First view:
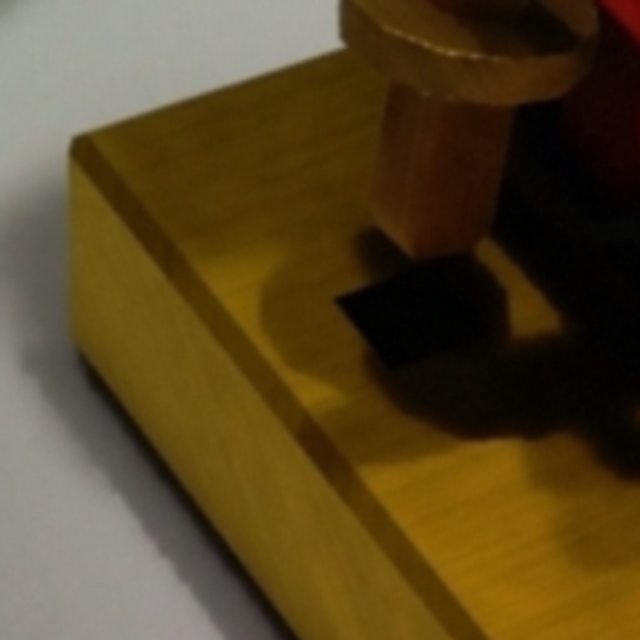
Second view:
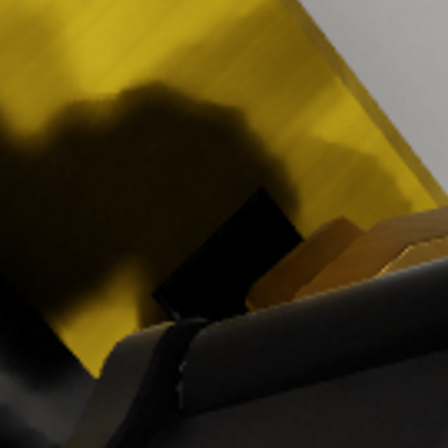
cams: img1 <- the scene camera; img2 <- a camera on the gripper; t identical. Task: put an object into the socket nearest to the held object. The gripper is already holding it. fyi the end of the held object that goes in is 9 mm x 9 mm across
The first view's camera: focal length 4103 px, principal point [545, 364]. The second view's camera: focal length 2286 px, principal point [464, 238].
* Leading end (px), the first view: [425, 239]
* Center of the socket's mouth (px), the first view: [412, 316]
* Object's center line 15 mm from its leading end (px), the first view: [451, 106]
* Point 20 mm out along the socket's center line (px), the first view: [422, 163]
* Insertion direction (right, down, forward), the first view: [-0.07, 0.73, 0.68]
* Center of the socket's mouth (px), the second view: [254, 298]
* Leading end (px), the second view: [314, 291]
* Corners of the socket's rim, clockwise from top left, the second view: [160, 295], [261, 196], [345, 300], [248, 399]
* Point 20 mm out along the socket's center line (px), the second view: [381, 322]
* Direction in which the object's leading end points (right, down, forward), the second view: [-0.42, -0.27, 0.87]
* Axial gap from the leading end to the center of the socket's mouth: 11.8 mm
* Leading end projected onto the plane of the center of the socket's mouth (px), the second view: [243, 278]
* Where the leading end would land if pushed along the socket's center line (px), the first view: [419, 327]

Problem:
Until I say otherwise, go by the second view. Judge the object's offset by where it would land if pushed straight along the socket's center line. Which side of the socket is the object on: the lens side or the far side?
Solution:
the lens side

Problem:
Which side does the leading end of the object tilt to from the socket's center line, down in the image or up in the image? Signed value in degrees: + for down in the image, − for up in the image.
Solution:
-13

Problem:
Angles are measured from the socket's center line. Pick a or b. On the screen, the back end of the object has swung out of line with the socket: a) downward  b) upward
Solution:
a

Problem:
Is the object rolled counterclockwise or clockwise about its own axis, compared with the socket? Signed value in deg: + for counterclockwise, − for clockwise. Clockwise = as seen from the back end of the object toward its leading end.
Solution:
1

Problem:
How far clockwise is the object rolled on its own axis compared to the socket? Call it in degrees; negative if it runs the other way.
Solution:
-1
